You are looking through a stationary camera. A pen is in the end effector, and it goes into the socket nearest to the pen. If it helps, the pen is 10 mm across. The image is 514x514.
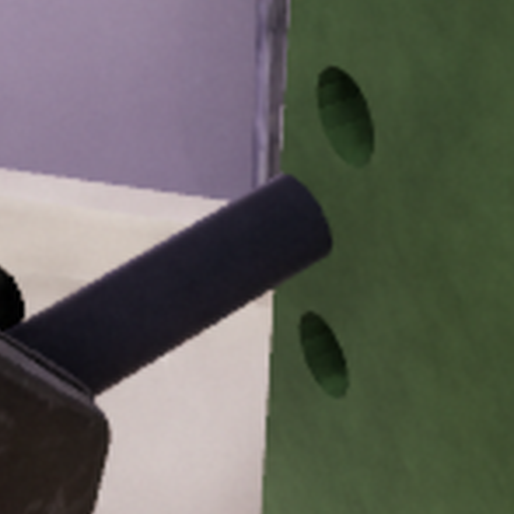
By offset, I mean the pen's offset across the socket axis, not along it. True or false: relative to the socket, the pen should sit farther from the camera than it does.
True

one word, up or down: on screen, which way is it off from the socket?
down

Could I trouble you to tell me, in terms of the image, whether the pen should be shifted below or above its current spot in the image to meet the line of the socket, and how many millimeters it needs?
Above, 8 mm

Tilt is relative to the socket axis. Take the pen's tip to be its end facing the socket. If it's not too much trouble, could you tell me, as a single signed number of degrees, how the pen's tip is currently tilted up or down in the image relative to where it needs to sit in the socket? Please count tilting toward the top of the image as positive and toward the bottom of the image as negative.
+9°

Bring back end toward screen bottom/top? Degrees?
Toward screen top, 9°
